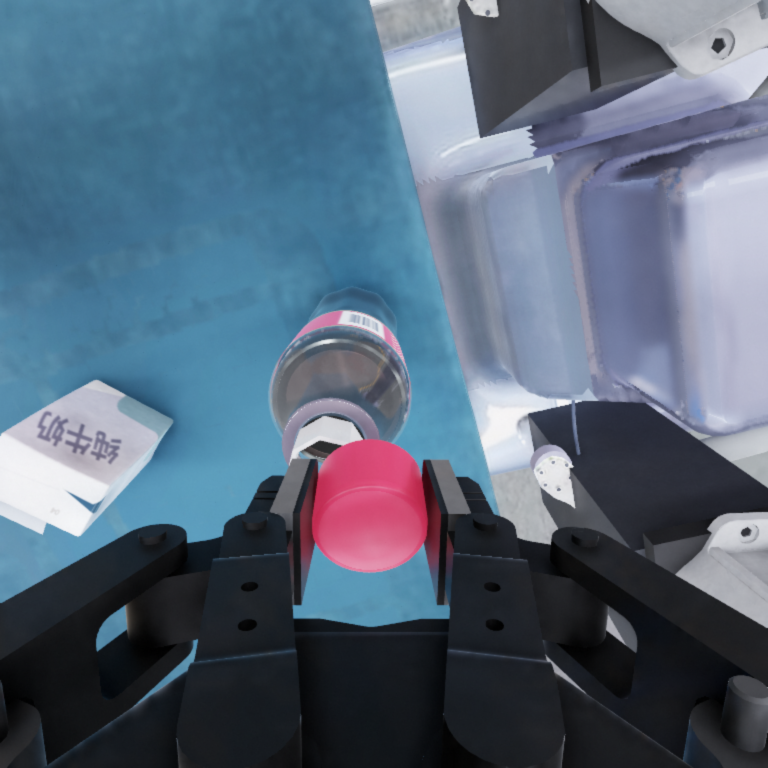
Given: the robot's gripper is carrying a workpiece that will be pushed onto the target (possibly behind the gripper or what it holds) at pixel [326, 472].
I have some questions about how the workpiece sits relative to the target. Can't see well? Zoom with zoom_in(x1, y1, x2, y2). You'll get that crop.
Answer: zoom_in(260, 350, 500, 590)
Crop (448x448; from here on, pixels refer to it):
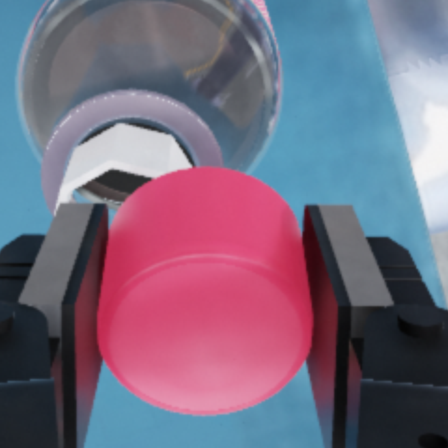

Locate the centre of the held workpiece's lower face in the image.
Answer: x=204, y=250

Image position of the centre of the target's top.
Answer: x=123, y=229

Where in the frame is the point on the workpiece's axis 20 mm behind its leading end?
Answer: x=205, y=338

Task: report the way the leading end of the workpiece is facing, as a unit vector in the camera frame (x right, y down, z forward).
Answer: [-0.03, -0.45, 0.89]

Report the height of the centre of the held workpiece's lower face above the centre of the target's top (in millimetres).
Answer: 12.5 mm

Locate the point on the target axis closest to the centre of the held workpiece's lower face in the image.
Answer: x=116, y=264

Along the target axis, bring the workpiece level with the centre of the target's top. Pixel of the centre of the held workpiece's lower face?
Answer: x=205, y=215

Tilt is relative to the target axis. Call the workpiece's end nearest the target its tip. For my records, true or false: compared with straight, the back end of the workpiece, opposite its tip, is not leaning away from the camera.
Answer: False

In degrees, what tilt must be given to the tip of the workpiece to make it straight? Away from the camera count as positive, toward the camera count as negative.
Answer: +10°

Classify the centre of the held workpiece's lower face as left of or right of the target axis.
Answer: right

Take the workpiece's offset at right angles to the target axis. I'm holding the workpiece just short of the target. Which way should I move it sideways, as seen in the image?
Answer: Left.

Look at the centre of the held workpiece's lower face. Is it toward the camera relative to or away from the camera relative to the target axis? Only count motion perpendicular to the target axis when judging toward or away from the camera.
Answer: toward

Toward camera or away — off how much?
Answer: 4.0 mm toward the camera.

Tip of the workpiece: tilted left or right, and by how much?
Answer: Left by 2°
